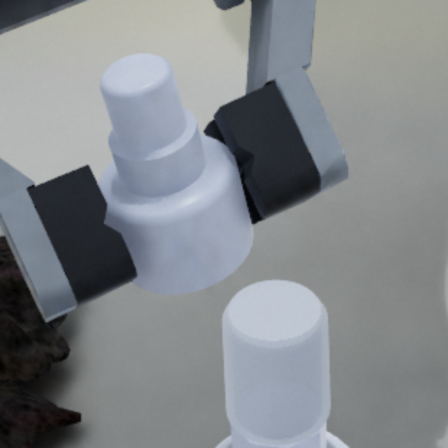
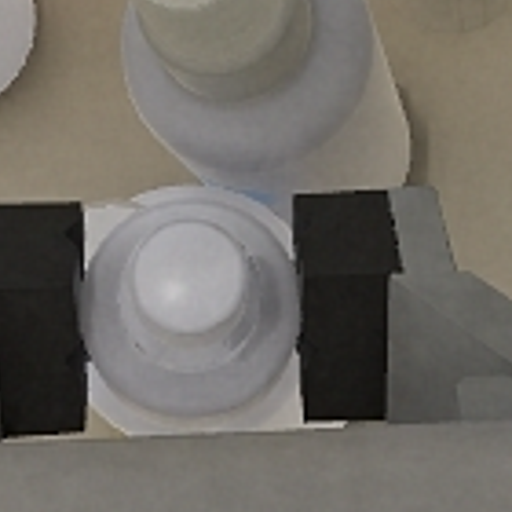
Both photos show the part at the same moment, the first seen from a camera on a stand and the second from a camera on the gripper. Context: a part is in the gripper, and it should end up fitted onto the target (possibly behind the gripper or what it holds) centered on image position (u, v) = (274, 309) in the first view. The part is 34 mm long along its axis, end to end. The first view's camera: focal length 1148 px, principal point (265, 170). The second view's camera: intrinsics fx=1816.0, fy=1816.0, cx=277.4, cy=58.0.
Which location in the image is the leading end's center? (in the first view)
(186, 244)
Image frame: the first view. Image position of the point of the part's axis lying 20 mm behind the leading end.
(157, 147)
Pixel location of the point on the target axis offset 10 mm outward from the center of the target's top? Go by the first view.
(272, 261)
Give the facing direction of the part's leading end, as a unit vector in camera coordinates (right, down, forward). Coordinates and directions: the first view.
[0.17, 0.76, 0.63]
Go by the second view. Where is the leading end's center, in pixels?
(192, 324)
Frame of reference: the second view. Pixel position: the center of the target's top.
(108, 272)
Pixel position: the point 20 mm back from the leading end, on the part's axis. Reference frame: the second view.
(190, 297)
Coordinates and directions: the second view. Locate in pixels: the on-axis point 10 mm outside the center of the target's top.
(88, 261)
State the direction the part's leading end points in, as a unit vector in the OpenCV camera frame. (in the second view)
[-0.04, 0.27, 0.96]
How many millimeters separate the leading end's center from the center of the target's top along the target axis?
12 mm
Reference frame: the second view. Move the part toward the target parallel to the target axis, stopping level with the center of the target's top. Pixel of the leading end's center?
(211, 334)
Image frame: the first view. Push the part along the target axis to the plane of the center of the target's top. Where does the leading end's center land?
(191, 304)
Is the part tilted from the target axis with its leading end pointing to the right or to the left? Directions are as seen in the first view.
Right
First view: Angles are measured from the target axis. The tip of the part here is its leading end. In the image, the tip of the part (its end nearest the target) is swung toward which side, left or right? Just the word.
right
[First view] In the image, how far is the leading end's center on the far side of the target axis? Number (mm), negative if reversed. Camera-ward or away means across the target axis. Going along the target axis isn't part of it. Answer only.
3
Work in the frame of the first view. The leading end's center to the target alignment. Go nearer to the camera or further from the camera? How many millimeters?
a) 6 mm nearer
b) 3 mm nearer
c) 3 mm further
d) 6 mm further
b
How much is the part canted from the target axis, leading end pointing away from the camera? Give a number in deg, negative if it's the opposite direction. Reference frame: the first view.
5
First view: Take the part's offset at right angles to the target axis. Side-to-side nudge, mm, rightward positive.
14 mm
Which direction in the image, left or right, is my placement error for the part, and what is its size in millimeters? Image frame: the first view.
Left, 14 mm
